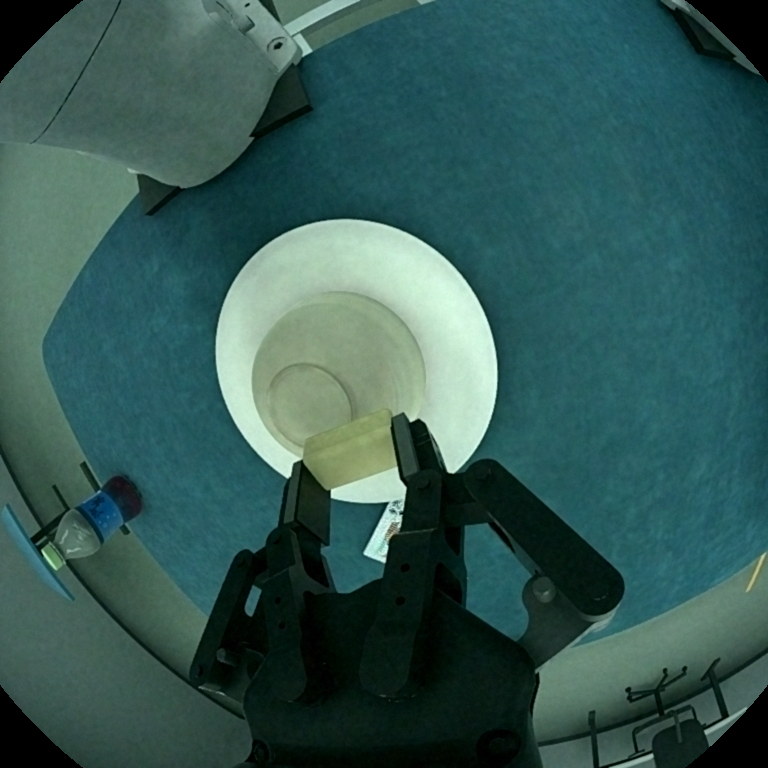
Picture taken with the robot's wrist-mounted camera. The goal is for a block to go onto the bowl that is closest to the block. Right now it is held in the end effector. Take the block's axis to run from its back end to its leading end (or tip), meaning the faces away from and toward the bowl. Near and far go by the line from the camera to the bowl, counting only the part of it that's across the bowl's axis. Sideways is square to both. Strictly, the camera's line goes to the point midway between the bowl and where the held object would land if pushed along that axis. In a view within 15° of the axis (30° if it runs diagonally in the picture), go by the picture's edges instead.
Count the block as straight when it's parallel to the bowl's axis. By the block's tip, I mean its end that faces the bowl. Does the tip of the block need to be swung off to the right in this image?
Yes.
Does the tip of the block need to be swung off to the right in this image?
Yes.
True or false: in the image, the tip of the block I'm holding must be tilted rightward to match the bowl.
True
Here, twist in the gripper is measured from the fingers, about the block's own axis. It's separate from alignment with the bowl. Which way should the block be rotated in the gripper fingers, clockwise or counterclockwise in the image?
Counterclockwise
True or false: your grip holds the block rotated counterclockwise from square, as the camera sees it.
False
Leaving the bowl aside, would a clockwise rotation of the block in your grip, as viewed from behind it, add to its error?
Yes
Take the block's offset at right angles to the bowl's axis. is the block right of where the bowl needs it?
yes
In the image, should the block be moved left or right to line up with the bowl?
Left
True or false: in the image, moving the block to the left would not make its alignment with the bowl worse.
True
